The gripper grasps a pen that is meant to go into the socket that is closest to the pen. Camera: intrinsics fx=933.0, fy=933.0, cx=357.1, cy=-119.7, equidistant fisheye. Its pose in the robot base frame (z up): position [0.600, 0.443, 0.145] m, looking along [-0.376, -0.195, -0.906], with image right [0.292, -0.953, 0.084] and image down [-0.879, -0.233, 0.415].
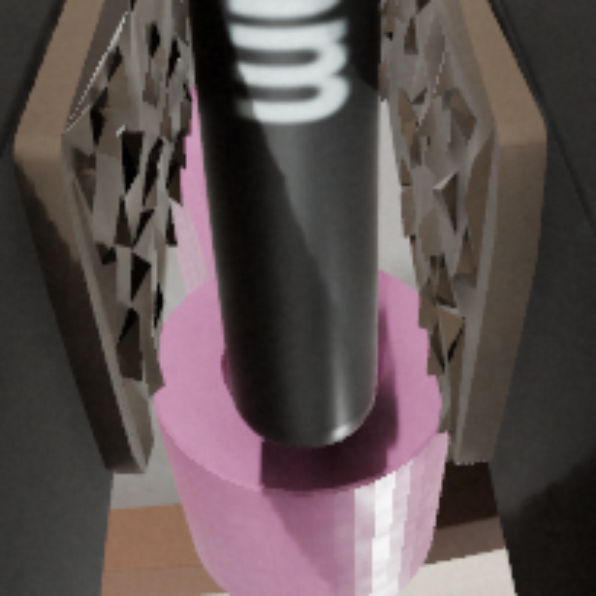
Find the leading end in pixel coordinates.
(304, 400)
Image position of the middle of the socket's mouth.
(302, 361)
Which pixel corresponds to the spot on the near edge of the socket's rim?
(306, 428)
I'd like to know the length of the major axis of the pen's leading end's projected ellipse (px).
139
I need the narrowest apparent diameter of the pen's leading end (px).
101
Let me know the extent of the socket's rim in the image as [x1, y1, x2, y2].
[221, 301, 384, 428]
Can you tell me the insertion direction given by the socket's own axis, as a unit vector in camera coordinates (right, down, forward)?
[-0.01, 0.91, 0.42]
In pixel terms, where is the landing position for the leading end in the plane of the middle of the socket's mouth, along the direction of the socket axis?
(305, 412)
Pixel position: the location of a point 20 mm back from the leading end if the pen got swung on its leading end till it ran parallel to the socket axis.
(298, 288)
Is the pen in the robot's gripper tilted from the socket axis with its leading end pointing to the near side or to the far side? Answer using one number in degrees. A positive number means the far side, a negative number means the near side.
-6
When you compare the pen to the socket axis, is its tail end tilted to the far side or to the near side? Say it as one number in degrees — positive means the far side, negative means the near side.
6
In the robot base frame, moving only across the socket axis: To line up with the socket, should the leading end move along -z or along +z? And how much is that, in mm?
7.5 mm -z
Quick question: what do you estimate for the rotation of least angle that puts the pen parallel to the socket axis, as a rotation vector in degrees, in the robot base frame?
[2, -6, 0]
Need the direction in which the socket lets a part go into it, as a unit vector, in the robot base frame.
[-0.96, -0.29, 0.00]
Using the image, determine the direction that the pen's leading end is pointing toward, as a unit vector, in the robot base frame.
[-0.95, -0.28, 0.11]
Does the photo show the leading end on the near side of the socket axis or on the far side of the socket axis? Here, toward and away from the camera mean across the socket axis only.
near side
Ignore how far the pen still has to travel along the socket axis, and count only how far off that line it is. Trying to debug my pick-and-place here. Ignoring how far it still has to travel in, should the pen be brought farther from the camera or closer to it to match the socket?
Farther
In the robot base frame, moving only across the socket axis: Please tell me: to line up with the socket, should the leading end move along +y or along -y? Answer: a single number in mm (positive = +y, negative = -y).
0.0
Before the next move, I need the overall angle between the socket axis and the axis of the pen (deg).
6
